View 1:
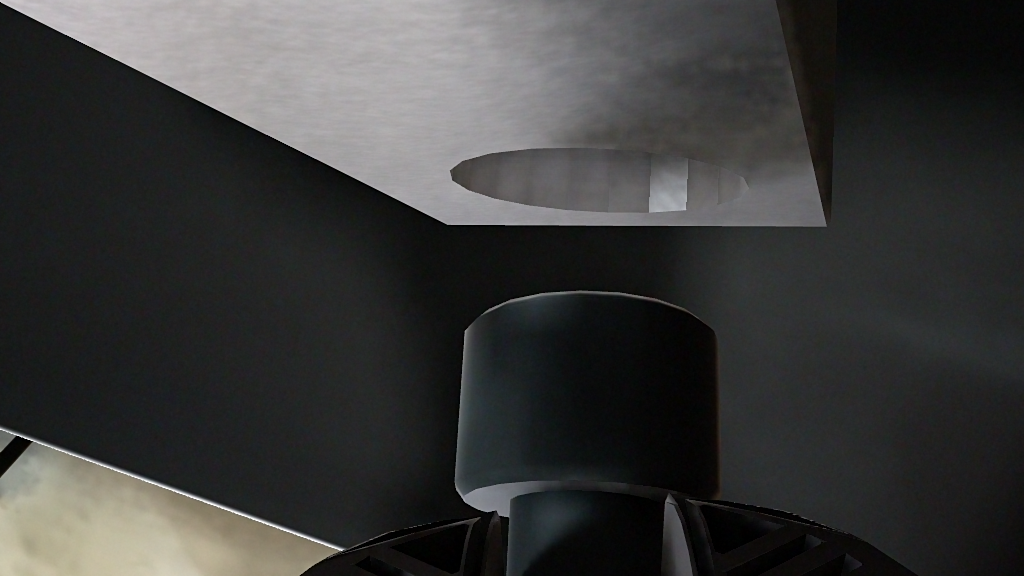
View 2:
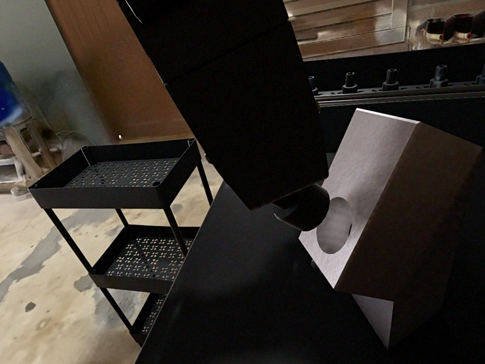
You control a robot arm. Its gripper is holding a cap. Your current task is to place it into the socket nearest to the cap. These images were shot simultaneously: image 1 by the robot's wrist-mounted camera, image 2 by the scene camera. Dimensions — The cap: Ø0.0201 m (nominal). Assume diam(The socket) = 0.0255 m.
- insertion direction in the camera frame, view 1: [0.06, -0.99, 0.11]
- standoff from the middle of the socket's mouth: 13 mm
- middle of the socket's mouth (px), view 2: (332, 225)
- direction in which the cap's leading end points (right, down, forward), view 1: [0.05, -0.93, 0.36]

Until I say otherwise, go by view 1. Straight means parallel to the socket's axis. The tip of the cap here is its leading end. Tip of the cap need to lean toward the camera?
Yes
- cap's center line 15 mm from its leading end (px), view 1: (586, 518)
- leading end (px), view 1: (590, 331)
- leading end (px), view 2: (312, 209)
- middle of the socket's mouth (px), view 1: (597, 184)
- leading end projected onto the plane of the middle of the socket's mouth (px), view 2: (338, 216)

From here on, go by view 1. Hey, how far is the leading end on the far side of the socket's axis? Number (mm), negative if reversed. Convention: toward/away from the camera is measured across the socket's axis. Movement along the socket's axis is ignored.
-5

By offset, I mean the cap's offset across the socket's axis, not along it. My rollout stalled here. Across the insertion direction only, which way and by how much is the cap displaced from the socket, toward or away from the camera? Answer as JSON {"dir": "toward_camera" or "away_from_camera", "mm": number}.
{"dir": "toward_camera", "mm": 5}
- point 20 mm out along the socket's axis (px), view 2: (293, 214)
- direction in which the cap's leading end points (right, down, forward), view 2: [0.80, 0.43, 0.41]

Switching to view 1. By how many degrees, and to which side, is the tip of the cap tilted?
1.6° to the left

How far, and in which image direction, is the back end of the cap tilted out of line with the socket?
1.6° to the right
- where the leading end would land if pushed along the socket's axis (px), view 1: (599, 171)
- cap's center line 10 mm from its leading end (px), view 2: (295, 200)
